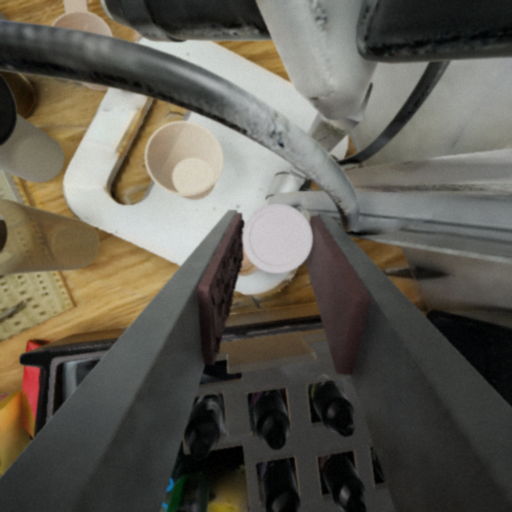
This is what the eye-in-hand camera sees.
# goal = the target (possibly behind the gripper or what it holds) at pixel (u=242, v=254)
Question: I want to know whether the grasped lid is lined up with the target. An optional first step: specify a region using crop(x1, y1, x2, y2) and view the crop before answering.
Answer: crop(180, 150, 340, 310)
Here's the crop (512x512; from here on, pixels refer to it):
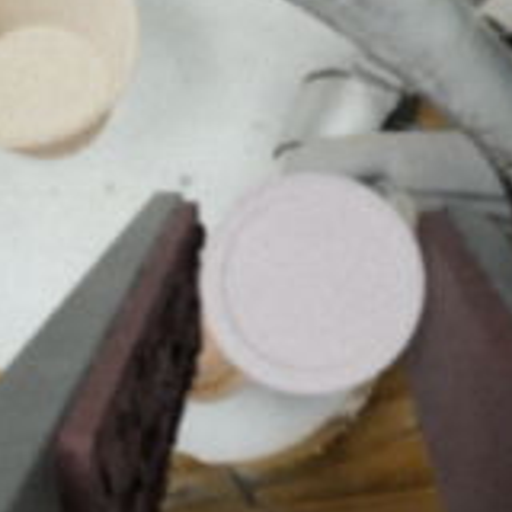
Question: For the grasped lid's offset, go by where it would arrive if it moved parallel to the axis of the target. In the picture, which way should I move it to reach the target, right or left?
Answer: left
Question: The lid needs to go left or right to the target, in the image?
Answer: Left
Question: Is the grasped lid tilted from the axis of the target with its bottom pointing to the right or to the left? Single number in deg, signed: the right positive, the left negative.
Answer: 7
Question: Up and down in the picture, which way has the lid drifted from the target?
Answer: Up
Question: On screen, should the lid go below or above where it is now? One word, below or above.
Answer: below
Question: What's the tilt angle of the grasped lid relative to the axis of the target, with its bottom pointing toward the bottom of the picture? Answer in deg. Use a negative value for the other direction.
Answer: 4
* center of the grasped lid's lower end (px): [309, 289]
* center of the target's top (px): [199, 333]
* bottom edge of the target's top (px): [199, 405]
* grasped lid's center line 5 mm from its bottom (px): [311, 281]
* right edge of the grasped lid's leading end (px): [417, 288]
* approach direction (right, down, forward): [-0.09, 0.03, 1.00]
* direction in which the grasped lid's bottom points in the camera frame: [0.03, 0.09, 1.00]
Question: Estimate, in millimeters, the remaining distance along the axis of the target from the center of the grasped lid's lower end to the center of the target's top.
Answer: Hard to tell when looking along the axis: about 28 to 41 mm. A look from the side would help.
